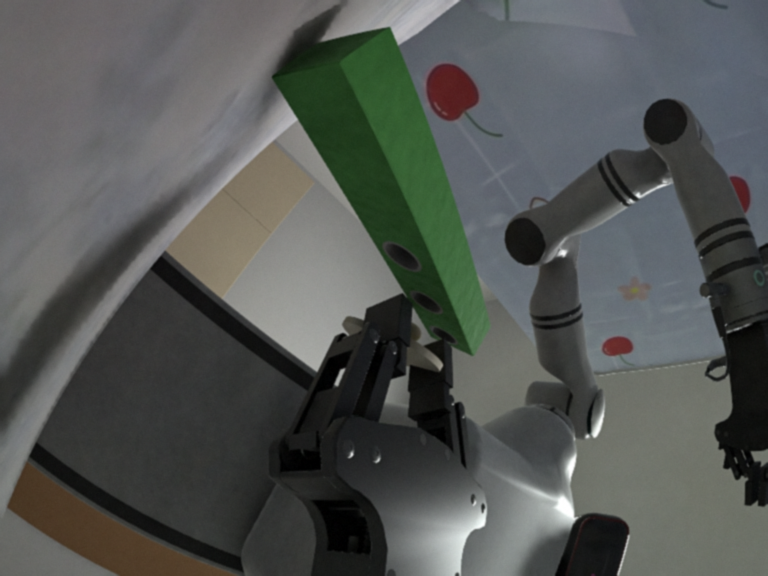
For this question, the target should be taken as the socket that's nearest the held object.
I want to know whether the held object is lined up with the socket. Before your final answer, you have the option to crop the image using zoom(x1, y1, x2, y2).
zoom(390, 260, 490, 360)
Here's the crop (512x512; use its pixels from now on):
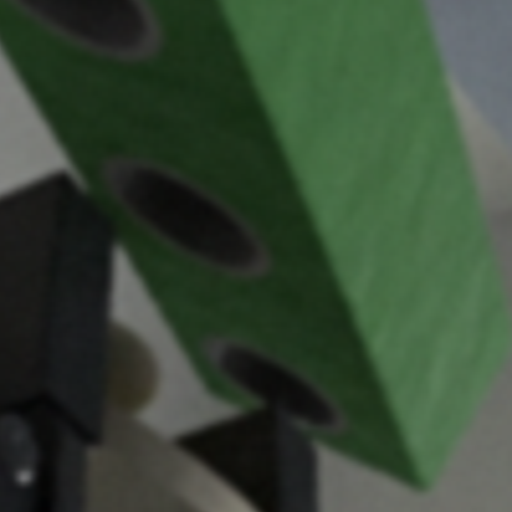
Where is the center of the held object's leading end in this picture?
(111, 327)
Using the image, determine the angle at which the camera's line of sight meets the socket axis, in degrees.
71
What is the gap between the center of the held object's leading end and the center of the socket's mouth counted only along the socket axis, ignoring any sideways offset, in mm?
12.1
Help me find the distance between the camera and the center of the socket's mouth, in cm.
16.3 cm
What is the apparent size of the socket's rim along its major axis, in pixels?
170
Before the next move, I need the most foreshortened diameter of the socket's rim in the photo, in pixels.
55
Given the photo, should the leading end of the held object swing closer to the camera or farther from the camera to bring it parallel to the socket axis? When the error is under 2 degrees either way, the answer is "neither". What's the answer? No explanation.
closer
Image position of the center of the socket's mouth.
(185, 218)
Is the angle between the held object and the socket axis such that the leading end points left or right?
left
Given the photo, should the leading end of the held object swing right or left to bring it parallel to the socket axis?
right
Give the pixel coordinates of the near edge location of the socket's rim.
(201, 194)
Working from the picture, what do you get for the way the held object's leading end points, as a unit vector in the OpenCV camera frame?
[0.49, -0.79, 0.37]
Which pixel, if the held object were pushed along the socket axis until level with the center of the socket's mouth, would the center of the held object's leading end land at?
(184, 217)
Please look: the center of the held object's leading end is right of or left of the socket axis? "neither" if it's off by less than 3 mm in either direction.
neither
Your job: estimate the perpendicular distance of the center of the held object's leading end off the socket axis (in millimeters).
0.2
